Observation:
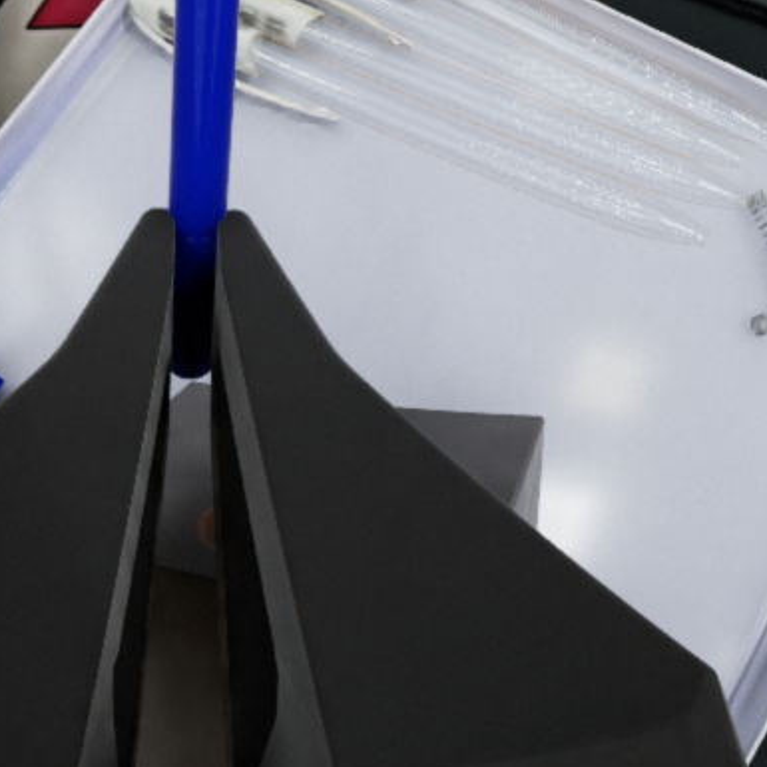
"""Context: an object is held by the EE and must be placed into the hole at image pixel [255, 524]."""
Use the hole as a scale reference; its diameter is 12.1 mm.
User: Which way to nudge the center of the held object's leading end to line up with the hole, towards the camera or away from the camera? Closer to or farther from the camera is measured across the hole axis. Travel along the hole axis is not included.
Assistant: Towards
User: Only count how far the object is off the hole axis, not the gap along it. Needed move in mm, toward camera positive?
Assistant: 7 mm
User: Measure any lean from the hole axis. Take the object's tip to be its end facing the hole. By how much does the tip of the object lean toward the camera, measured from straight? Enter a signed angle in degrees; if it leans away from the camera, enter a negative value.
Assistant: -18°
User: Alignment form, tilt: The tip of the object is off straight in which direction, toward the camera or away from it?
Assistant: The tip is off straight by 18° away from the camera.
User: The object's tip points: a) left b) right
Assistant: a
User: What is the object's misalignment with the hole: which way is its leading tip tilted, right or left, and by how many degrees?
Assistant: Left, 5 degrees
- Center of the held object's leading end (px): [189, 367]
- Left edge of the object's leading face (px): [164, 366]
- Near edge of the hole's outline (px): [258, 553]
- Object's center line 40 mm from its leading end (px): [204, 70]
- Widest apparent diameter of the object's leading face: 51 px
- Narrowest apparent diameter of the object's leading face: 33 px
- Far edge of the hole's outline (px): [252, 498]
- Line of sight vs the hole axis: 55 deg
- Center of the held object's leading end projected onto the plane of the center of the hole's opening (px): [198, 497]
